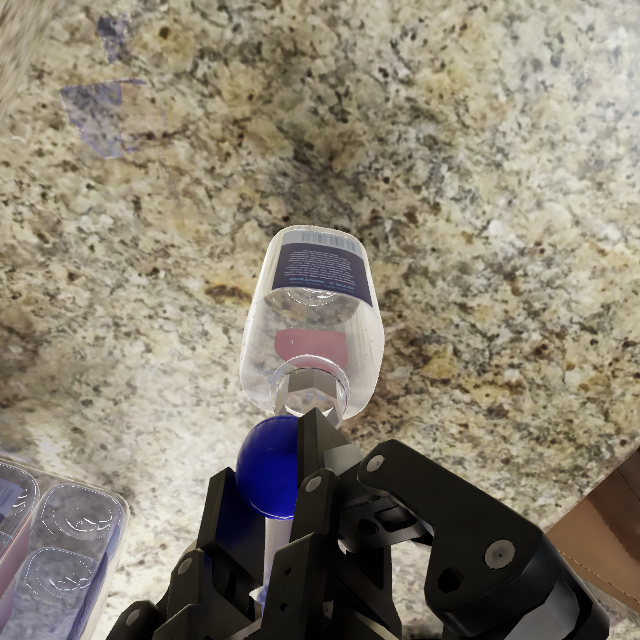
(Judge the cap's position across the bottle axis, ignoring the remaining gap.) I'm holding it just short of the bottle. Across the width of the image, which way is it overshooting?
To the left.
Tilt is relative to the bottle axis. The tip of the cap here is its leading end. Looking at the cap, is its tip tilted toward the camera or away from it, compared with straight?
away
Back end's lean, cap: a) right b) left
b
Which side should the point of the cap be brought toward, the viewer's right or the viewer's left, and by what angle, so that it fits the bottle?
The viewer's left, 2.9°
